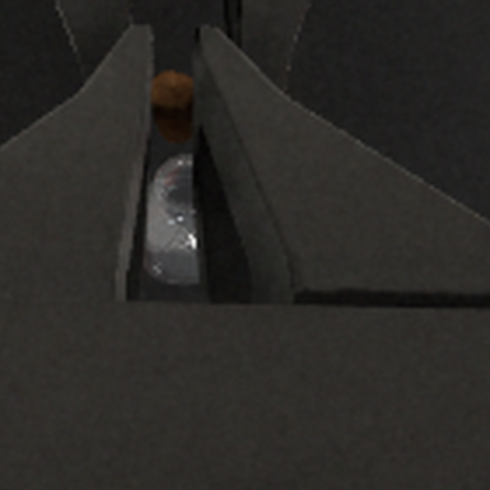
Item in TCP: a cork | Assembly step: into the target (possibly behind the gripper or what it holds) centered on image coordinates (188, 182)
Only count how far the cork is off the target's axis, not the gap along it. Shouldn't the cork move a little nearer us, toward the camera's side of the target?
Yes

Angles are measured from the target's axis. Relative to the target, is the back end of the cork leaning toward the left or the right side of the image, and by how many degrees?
Toward the left side, 7.6 degrees

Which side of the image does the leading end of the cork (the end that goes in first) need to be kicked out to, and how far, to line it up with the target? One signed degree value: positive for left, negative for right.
7.6°

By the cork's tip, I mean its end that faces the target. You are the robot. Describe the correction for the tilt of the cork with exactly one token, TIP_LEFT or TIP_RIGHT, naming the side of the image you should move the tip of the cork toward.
TIP_LEFT

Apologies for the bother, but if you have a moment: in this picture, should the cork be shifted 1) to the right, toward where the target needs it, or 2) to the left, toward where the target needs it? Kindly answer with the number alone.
1

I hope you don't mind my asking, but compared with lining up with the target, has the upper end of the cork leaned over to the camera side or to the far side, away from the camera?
Far side
